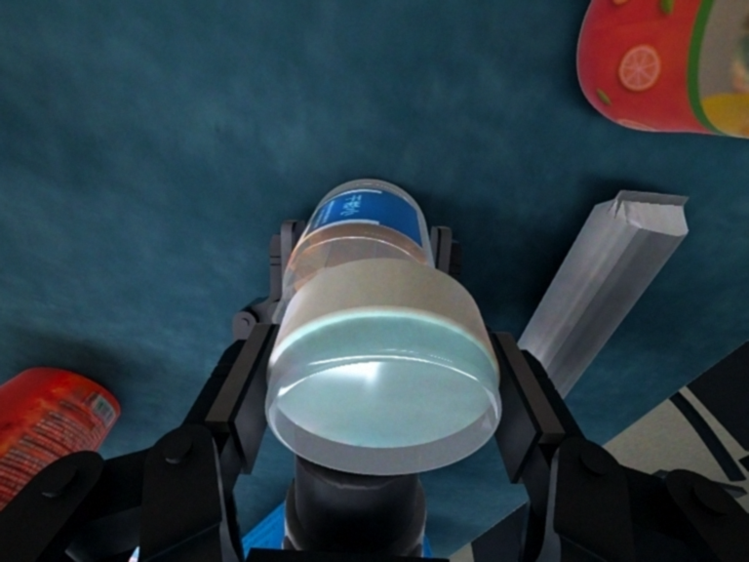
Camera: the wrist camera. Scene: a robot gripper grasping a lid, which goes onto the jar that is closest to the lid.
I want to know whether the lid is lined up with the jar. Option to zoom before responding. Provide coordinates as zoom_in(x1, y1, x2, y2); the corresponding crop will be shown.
zoom_in(210, 60, 640, 490)
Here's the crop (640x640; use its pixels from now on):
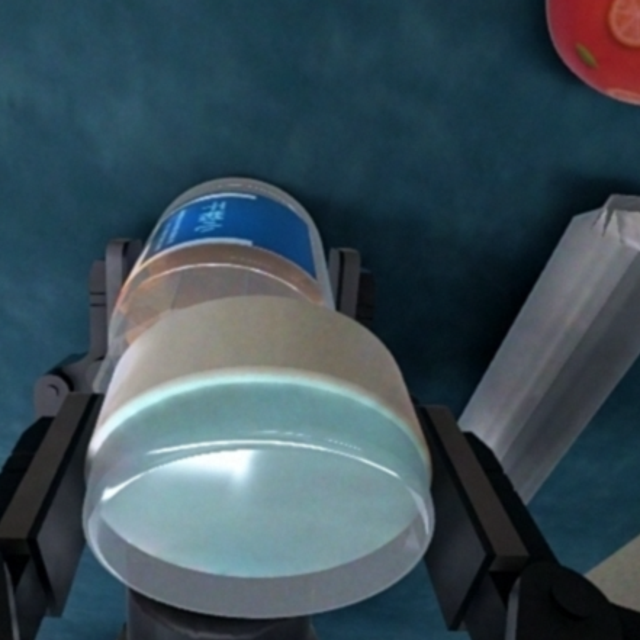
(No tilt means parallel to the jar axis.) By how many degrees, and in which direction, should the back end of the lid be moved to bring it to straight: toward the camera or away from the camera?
3.0°, toward the camera
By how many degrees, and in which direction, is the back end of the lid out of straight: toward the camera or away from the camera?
3.0°, away from the camera
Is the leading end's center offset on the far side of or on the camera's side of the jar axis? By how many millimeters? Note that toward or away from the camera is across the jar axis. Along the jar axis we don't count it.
camera's side, 4 mm
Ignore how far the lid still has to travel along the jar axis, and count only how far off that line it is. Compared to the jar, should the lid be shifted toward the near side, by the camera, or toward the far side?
Toward the far side, 4 mm.
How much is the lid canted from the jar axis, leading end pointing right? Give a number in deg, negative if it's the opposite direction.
-1.5
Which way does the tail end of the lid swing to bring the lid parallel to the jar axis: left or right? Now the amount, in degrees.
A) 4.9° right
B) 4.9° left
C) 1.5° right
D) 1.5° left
D
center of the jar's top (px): [217, 410]
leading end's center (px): [256, 414]
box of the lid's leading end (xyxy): [110, 294, 403, 497]
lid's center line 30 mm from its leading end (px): [257, 538]
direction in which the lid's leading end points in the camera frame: [0.01, -0.61, 0.79]
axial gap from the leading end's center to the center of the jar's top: 4 mm
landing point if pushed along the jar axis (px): [256, 402]
